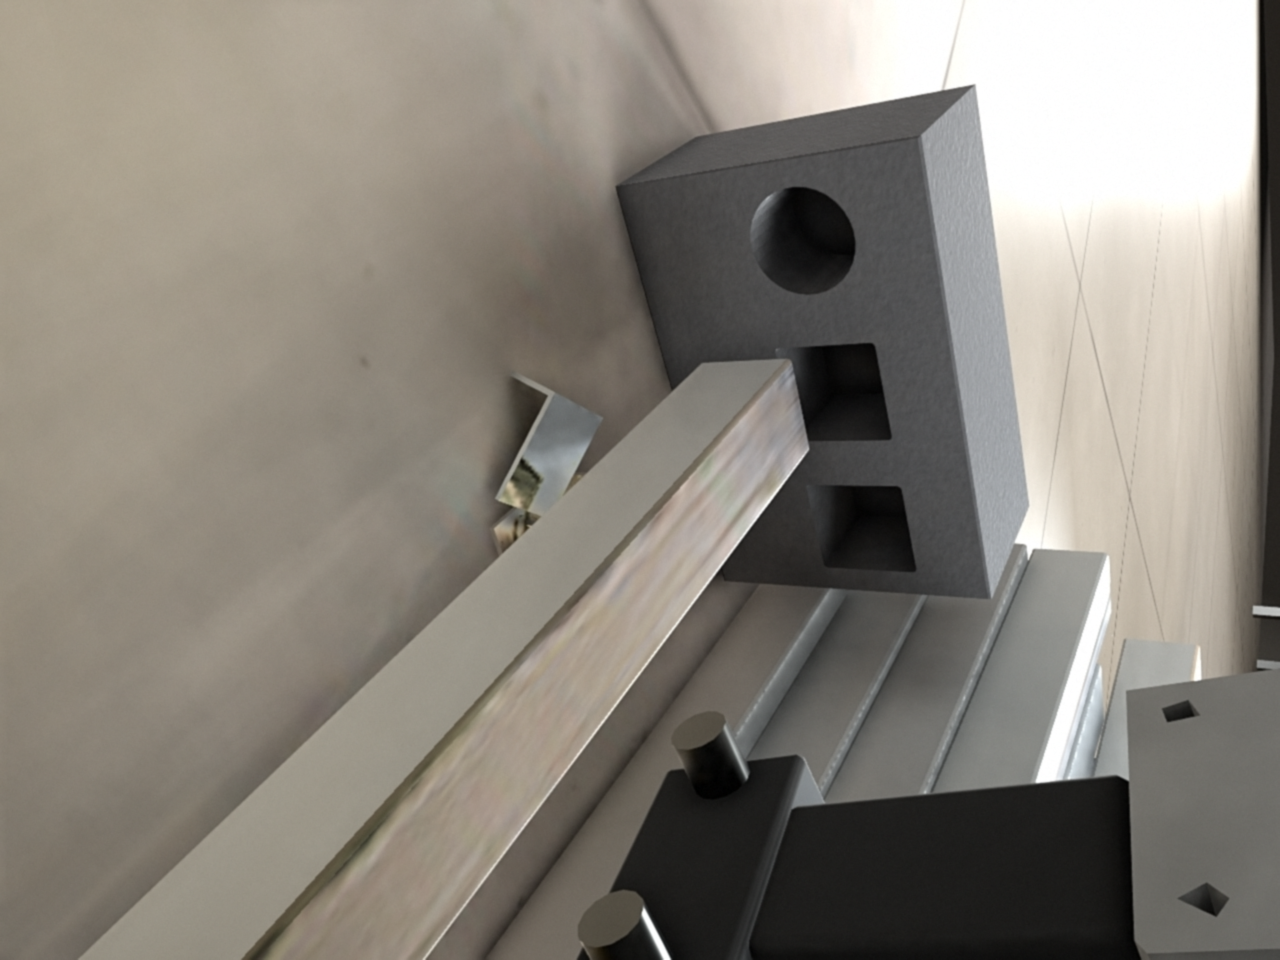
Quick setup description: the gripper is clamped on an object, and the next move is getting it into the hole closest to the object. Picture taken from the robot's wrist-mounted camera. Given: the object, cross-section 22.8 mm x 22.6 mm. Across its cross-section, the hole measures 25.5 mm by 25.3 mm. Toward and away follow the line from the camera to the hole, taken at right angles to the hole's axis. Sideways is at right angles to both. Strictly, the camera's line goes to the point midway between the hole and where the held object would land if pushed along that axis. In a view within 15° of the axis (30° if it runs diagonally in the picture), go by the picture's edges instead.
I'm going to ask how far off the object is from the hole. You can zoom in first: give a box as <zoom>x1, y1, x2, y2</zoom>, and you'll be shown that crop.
<zoom>510, 190, 920, 600</zoom>
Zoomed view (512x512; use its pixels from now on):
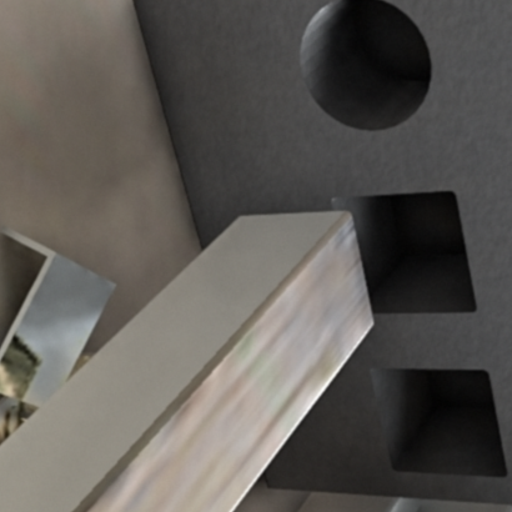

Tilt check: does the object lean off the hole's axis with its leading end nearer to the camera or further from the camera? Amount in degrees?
Further, 1 deg

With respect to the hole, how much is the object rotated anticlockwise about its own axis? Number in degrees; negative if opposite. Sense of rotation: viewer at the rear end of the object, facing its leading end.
-1

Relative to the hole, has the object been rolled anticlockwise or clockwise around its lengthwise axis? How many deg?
Clockwise, 1 deg
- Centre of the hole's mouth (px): (403, 255)
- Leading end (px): (305, 271)
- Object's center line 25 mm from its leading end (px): (247, 335)
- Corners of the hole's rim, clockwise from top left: (330, 198), (455, 190), (477, 312), (356, 313)
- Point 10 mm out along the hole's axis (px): (385, 278)
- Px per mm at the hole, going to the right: 5.2
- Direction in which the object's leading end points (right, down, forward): [0.47, -0.48, 0.74]
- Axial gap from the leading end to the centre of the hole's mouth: 23 mm
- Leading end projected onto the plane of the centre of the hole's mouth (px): (351, 218)
